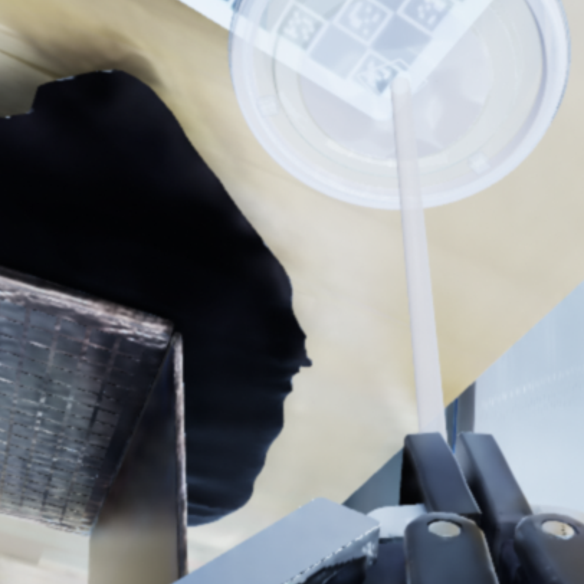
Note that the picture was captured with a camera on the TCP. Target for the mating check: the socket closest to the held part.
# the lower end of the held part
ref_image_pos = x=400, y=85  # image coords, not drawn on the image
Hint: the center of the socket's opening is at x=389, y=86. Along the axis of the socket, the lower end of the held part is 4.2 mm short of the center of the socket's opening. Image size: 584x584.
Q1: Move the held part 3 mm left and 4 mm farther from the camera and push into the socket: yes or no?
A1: No. Swing the held part's back end 7 degrees left, pivoting on its leading end. Then make that move, and guide it straight in.
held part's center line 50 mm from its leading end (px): x=411, y=203
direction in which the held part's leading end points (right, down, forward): [0.00, -0.84, 0.54]
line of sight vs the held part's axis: 36 degrees
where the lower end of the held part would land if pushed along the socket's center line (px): x=401, y=76
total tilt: 7 degrees
